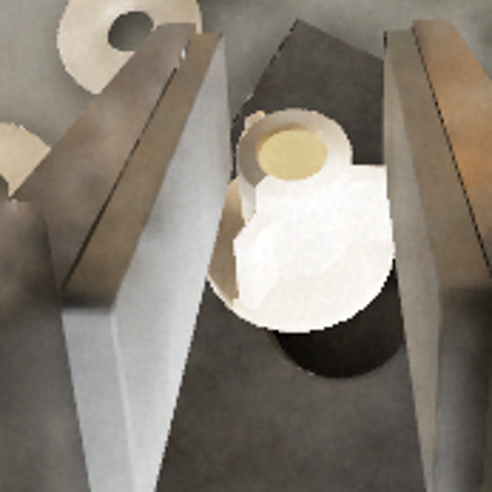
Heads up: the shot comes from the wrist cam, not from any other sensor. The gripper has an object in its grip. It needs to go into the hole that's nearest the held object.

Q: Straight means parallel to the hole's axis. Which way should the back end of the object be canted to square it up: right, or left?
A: It should be canted left.
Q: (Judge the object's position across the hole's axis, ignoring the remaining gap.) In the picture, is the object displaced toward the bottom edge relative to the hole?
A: No
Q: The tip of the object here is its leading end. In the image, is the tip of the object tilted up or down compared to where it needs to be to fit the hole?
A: down
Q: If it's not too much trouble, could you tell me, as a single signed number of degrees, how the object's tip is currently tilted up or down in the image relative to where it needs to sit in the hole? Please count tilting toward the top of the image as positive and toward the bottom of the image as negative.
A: -22°
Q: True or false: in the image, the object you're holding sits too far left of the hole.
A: True
